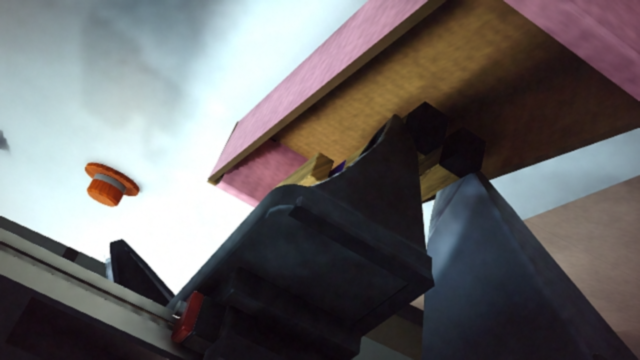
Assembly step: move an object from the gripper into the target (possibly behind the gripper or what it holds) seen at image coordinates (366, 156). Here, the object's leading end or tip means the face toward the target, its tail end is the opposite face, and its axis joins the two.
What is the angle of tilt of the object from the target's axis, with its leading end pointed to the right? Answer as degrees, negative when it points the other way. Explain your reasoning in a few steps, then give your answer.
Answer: Leading end at [354, 188]
10 mm back along its center line: [346, 215]
If it were straight, that would be at [343, 216]
The difference has a component of 1.6 px to the right
At about 3.36 px/mm, that's 1.6 / 3.36 = 0.5 mm
Its tail end leans asin(0.5 / 10) = 3° that way, so its leading end points to the left
Final answer: -3
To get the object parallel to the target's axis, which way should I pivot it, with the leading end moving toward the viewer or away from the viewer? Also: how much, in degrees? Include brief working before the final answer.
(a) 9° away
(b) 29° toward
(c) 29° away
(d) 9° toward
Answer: Leading end at [354, 188]
10 mm back along its center line: [346, 215]
If it were straight, that would be at [343, 216]
The difference has a component of 1.8 px toward the viewer
At about 1.23 px/mm, that's 1.8 / 1.23 = 1.5 mm
Its tail end leans asin(1.5 / 10) = 9° that way, so its leading end points away from the viewer
Final answer: d
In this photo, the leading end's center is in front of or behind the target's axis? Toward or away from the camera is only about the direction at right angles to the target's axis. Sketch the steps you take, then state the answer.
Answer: Leading end at [354, 188], target at [366, 156]
Gap along the axis ≈ 10.2 mm
Pushed straight in, it lands at [365, 160]
Its miss has a component of 3.5 px away from the viewer
Scale that way ≈ 1.46 px/mm
Offset = 3.5 / 1.46 = 2.4 mm
Final answer: behind
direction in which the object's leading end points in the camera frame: [0.29, -0.80, 0.53]
